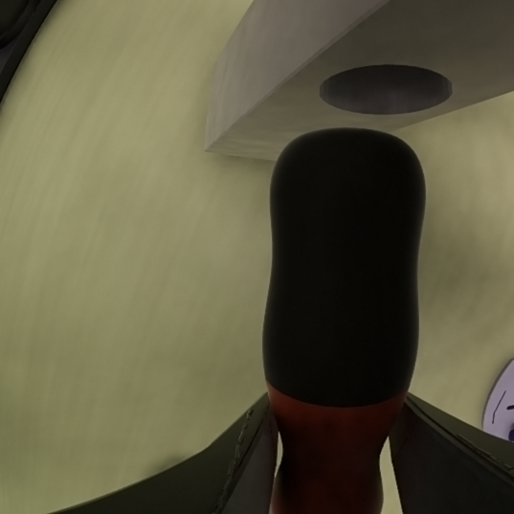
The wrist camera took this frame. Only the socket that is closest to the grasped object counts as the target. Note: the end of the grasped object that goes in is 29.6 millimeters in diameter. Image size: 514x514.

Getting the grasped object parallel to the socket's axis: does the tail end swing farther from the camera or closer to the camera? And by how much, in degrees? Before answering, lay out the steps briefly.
If it were straight, the grasped object would be seen about 75° from end-on
It's seen about 77° from end-on
Its tail end leans 77 - 75 = 2° farther from the camera, so its leading end points closer to the camera
Final answer: 2 degrees closer
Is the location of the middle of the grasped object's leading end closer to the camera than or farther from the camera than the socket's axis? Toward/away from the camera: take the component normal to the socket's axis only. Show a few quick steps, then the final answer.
Leading end at (349, 134), socket at (385, 94)
Gap along the axis ≈ 11.4 mm
Pushed straight in, it lands at (349, 81)
Its miss has a component of 13.2 px closer to the camera
Scale that way ≈ 1.75 px/mm
Offset = 13.2 / 1.75 = 7.5 mm
Final answer: Closer
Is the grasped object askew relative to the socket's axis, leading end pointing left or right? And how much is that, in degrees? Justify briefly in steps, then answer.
Leading end at (349, 134)
50 mm back along its center line: (337, 381)
If it were straight, that would be at (340, 383)
The difference has a component of 3.8 px left
At about 5.05 px/mm, that's 3.8 / 5.05 = 0.8 mm
Its tail end leans asin(0.8 / 50) = 1° that way, so its leading end points right
Final answer: 1 degree right
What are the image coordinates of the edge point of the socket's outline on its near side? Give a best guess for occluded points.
(389, 64)
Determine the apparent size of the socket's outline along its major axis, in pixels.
134
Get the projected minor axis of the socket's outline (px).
50
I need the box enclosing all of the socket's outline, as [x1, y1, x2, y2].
[318, 64, 452, 114]
